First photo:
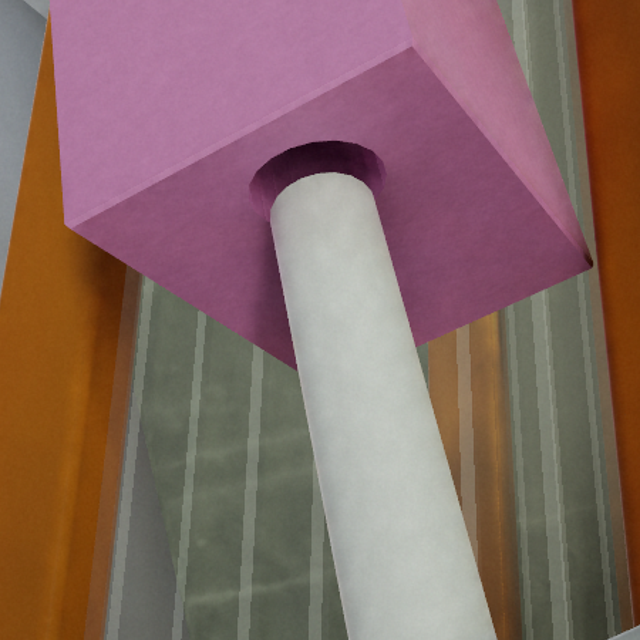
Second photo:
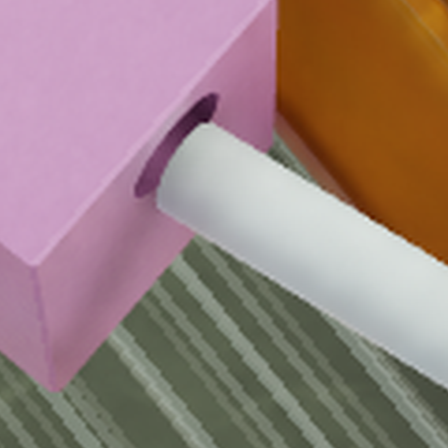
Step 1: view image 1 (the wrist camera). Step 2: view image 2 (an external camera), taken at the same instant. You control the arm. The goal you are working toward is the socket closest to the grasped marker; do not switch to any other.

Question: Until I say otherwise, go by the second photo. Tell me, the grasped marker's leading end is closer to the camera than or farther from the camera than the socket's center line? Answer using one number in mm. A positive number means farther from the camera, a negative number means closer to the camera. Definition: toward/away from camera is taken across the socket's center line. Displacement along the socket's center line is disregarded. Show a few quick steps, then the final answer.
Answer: The second photo: leading end at [186, 166], socket at [176, 145]
The first photo: leading end at [323, 212], socket at [317, 186]
Let g be the gap along the axis, d the offset away from the second photo's camera, and s the offset downward in the second photo
s ≈ 1.0 mm
In the second photo it looks 2.0 mm out along the axis: 0.98 g + 0.22 d = 2.0
In the first photo it looks -0.1 mm across the axis (right is positive): 0.61 d - 0.79 s = -0.1
Solving: g = 1.8 mm, d = 1.1 mm
Answer: 1.1
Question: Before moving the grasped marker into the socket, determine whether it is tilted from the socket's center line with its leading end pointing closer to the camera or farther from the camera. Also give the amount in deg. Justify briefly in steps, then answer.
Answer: If it were straight, the grasped marker would be seen about 78° from end-on
It's seen about 71° from end-on
Its rear end leans 78 - 71 = 7° closer to the camera, so its leading end points farther from the camera
Answer: Farther, 7 degrees
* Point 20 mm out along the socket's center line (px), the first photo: [360, 381]
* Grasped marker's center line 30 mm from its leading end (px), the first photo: [389, 497]
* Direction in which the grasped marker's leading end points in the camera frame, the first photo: [-0.21, -0.71, 0.67]
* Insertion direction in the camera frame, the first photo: [-0.21, -0.81, 0.54]
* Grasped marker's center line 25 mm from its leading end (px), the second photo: [404, 300]
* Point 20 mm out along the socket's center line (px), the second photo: [342, 274]
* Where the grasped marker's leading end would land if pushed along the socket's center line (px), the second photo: [172, 155]
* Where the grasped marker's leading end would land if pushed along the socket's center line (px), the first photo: [319, 197]
